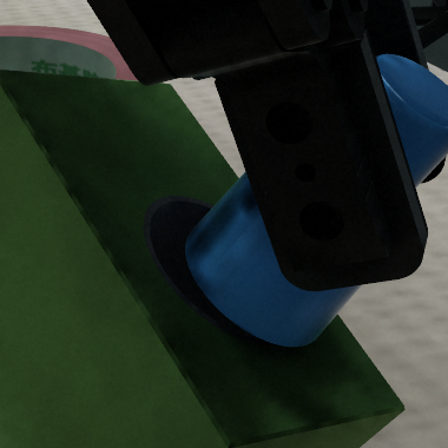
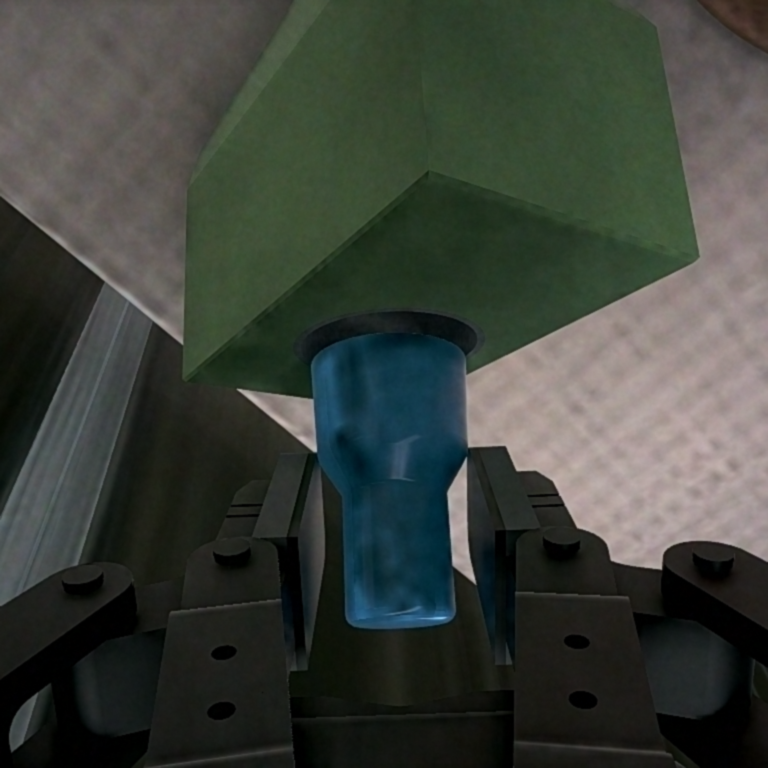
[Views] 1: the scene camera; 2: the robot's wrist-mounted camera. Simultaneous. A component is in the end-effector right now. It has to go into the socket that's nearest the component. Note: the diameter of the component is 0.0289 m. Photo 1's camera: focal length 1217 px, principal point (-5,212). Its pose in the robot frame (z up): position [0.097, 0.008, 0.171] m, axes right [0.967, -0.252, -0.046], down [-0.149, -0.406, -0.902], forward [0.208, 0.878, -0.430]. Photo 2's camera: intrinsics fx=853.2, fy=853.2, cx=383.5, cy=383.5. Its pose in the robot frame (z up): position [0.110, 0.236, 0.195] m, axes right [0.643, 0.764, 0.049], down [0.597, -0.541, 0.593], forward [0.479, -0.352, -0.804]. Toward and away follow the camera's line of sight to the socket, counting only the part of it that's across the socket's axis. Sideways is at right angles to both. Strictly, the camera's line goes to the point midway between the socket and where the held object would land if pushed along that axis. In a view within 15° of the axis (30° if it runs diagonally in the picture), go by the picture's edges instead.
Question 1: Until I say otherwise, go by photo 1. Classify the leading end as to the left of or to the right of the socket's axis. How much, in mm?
5.7 mm right
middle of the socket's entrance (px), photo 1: (224,267)
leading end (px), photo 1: (253,283)
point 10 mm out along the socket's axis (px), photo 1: (258,231)
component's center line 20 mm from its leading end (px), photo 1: (320,207)
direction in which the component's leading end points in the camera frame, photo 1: [-0.45, 0.68, 0.58]
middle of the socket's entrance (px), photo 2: (389,346)
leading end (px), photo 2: (388,363)
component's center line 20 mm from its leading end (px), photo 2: (393,466)
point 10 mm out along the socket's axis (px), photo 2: (392,399)
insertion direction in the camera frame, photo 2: [-0.05, -0.95, 0.32]
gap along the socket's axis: 1.2 mm
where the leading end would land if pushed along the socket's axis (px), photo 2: (388,357)
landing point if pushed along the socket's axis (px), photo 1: (249,287)
